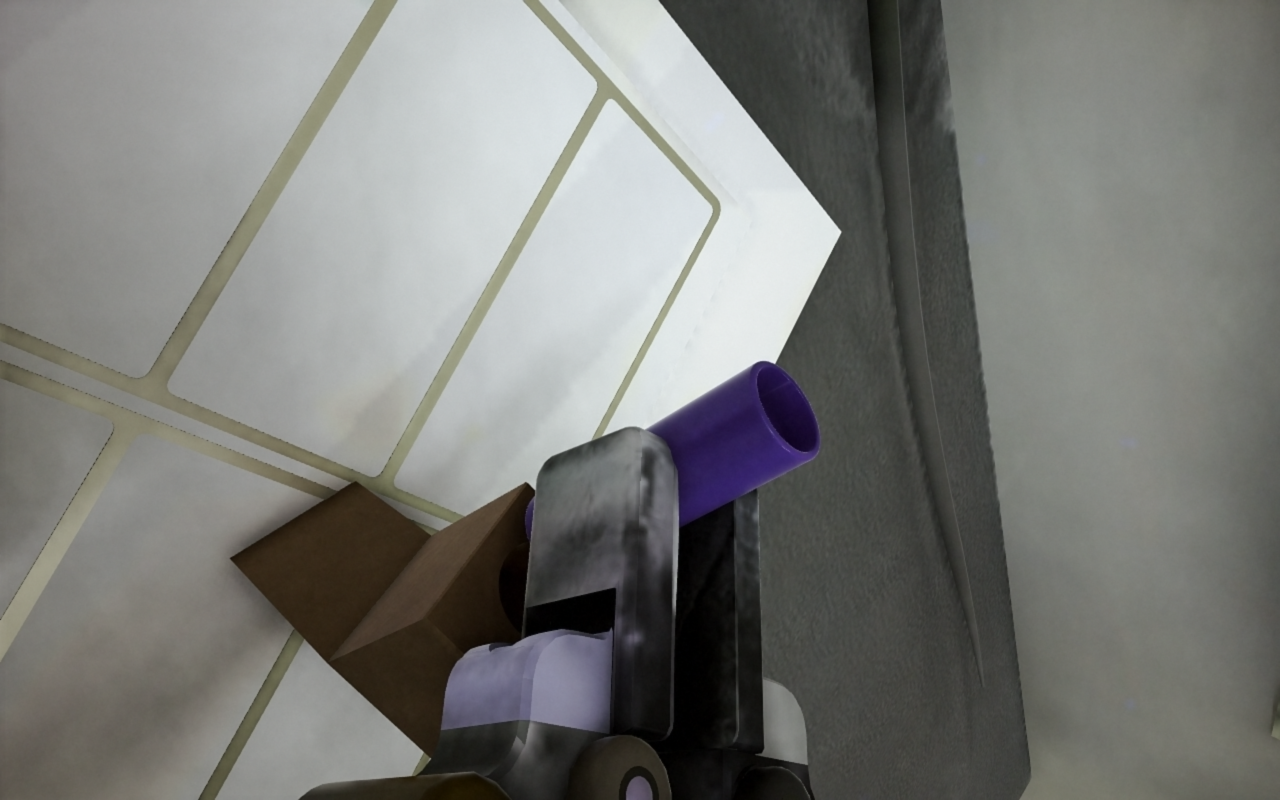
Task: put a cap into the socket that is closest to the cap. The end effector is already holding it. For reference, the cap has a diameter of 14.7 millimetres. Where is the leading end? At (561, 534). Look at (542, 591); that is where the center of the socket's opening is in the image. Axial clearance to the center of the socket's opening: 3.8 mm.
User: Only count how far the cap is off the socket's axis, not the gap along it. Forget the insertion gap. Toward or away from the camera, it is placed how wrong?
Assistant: Too far away from the camera
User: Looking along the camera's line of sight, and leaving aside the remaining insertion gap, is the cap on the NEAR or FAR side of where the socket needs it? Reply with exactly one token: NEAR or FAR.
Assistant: FAR
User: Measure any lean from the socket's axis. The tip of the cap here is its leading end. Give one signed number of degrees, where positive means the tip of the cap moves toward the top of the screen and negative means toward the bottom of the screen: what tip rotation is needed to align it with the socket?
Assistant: 3
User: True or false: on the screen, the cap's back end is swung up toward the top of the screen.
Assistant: True
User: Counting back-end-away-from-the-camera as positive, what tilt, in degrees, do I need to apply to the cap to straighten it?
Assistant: -6 degrees
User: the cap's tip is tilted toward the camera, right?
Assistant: yes
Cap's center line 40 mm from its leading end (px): (762, 422)
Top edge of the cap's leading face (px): (540, 492)
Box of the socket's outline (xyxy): [498, 541, 583, 644]
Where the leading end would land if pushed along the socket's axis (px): (546, 541)
